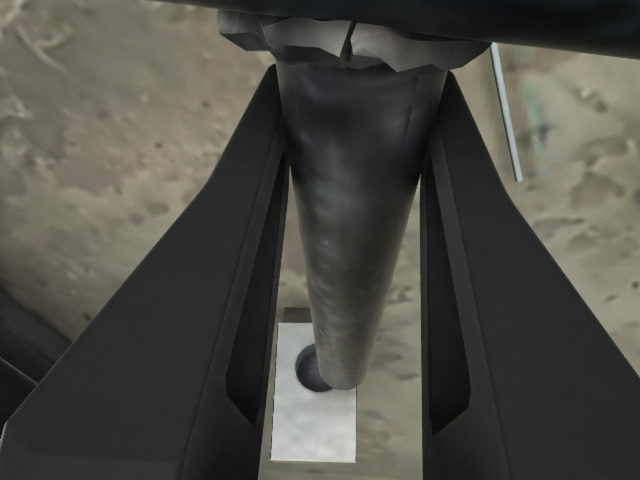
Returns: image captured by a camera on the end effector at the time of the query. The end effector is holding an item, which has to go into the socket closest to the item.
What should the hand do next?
Move the item 12.3 mm left and 1.8 mm up in the image. Then guide it straight in.
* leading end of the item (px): [343, 365]
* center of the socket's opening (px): [319, 367]
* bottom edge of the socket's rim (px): [319, 392]
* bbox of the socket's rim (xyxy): [295, 343, 344, 391]
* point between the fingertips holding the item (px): [359, 86]
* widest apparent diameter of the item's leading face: 50 px
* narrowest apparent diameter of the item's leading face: 49 px
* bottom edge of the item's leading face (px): [343, 390]
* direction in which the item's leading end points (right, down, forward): [0.02, 0.36, 0.93]
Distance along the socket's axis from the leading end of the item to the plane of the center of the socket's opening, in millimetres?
Hard to tell from nearly end-on: about 0 to 30 mm. A side view would settle it.
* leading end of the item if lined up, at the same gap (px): [319, 361]
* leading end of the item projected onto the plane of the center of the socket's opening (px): [343, 370]
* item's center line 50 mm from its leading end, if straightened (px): [344, 342]
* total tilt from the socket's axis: 1 degree
